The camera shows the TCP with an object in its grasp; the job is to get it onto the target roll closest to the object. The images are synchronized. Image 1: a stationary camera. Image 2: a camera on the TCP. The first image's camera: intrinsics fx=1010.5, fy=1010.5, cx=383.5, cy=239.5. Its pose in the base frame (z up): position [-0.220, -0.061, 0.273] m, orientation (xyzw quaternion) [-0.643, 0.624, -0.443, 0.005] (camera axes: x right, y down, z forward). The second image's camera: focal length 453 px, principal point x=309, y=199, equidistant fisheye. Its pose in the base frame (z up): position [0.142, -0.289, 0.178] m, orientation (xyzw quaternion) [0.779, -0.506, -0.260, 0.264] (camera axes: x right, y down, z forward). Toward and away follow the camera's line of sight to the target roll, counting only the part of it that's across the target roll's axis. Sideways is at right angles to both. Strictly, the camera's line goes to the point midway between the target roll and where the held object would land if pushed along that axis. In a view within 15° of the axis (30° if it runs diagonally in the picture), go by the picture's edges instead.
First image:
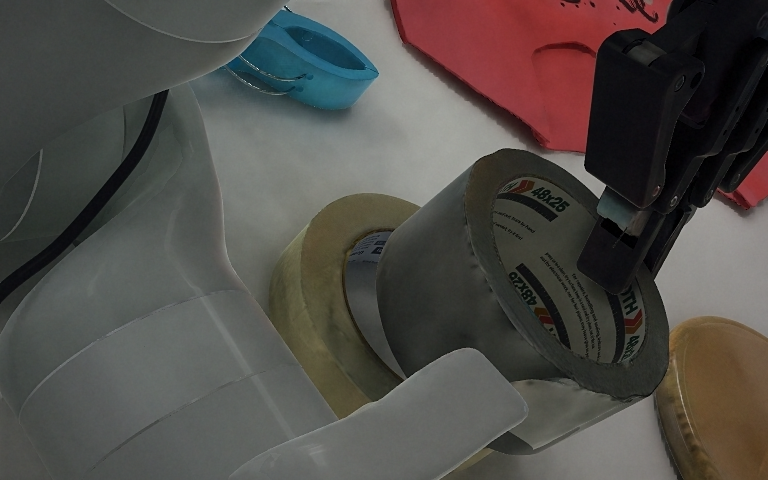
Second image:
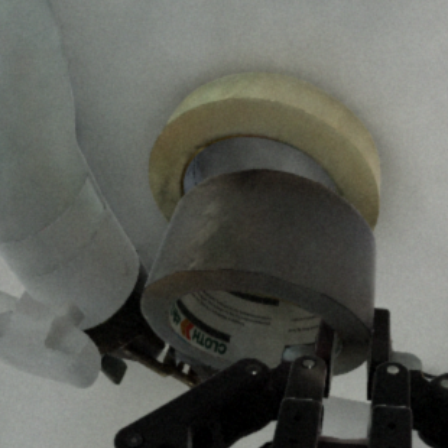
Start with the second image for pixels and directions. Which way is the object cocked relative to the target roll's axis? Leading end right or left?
Left
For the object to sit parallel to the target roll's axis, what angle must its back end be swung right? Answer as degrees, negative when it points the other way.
-2
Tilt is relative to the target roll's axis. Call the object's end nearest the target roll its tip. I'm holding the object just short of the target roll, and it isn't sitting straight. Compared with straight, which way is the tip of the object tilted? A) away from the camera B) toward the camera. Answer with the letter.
B
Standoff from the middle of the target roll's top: 11.6 mm
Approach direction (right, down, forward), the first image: [-0.56, 0.56, 0.61]
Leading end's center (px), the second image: x=272, y=245
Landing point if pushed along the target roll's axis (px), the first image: x=460, y=345
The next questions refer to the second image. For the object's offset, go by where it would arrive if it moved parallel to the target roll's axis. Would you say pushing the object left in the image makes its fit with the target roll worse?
No
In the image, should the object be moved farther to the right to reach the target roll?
No
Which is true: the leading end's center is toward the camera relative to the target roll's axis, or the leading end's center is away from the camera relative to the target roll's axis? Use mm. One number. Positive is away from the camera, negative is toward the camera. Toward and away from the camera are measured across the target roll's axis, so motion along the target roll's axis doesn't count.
+14.1
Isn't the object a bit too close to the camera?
No
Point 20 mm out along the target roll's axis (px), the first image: x=458, y=285
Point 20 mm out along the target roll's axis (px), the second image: x=249, y=233
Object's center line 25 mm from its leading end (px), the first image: x=522, y=299
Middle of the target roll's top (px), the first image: x=427, y=312
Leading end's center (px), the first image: x=478, y=330
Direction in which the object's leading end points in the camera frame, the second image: [0.12, -0.72, 0.68]
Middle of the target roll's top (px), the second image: x=259, y=203
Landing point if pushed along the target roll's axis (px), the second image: x=276, y=228
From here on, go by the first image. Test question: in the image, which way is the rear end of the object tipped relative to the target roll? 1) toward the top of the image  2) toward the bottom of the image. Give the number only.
2
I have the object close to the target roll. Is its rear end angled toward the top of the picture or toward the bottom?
Bottom
